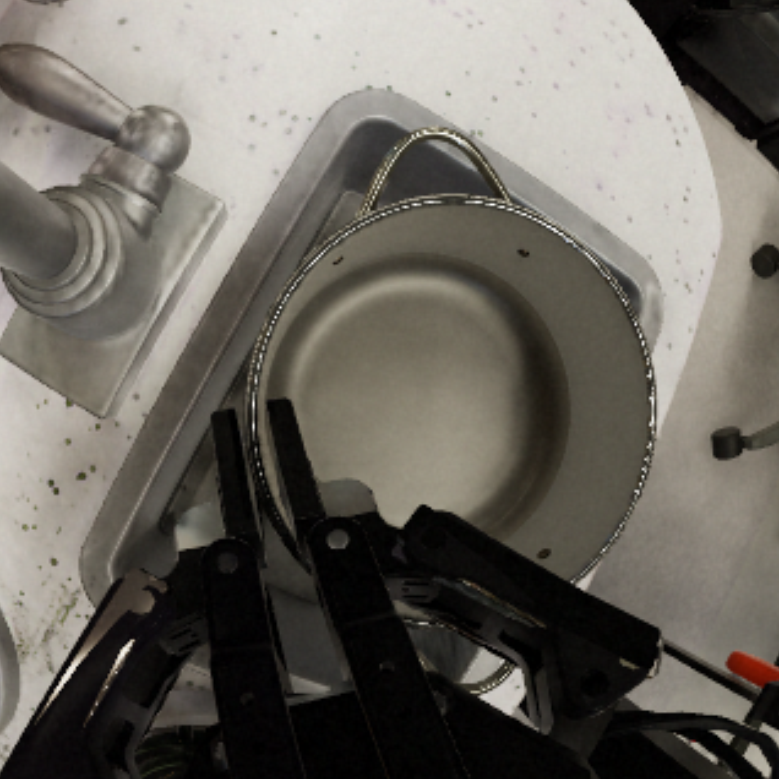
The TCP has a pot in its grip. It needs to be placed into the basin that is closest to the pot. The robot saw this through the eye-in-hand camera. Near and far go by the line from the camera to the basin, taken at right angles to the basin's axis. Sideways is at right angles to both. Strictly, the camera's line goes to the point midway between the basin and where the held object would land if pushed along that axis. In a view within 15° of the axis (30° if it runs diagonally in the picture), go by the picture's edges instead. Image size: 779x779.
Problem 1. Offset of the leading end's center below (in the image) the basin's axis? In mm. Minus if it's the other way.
-11.2
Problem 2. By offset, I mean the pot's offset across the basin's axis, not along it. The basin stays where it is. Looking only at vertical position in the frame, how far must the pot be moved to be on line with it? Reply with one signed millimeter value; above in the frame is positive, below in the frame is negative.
-11.2 mm
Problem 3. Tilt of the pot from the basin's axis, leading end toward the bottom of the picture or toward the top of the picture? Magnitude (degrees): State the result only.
4° down
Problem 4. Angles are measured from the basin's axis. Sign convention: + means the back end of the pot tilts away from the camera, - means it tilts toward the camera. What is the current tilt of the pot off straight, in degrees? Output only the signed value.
-2
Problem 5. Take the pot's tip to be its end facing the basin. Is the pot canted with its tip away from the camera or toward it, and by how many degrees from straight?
Tip away from the camera, 2°
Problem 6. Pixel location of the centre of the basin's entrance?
(407, 438)
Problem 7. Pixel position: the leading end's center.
(417, 411)
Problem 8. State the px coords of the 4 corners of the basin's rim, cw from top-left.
(367, 103), (651, 292), (436, 719), (100, 585)
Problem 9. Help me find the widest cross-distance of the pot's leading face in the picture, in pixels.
263
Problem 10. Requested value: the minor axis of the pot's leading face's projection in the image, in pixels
254
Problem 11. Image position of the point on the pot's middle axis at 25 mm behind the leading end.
(438, 412)
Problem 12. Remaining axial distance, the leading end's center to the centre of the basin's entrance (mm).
Can't tell exactly at this size: about 0 to 14 mm. A closer look would settle it.
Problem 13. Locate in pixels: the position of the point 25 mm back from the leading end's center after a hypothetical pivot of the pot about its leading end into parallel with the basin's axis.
(438, 417)
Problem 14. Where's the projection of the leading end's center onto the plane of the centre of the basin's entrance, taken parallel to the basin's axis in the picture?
(412, 409)
